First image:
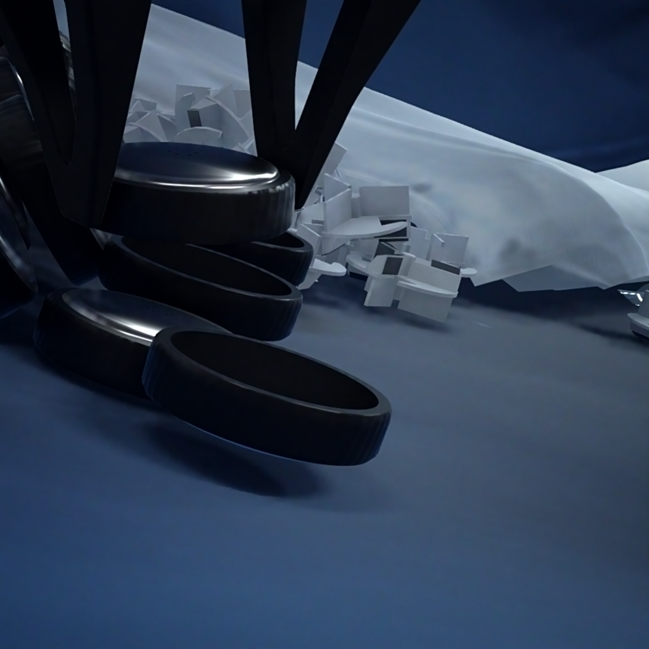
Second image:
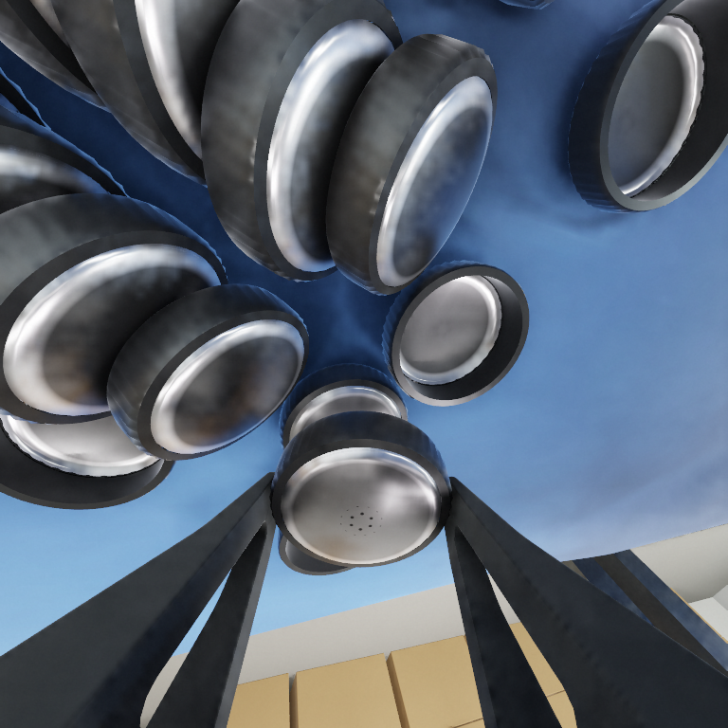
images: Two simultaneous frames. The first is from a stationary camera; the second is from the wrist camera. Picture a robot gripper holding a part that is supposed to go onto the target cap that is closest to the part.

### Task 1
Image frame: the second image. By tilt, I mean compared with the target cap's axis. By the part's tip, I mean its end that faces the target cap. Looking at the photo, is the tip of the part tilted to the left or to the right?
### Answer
To the right.
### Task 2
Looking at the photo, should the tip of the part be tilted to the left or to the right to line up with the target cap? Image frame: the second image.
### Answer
To the left.
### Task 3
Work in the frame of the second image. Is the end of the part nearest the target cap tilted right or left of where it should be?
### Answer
right
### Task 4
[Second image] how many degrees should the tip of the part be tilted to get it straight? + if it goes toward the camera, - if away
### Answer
+6°
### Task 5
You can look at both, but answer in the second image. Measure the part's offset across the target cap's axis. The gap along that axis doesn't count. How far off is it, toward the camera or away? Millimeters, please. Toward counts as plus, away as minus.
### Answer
+3.2 mm
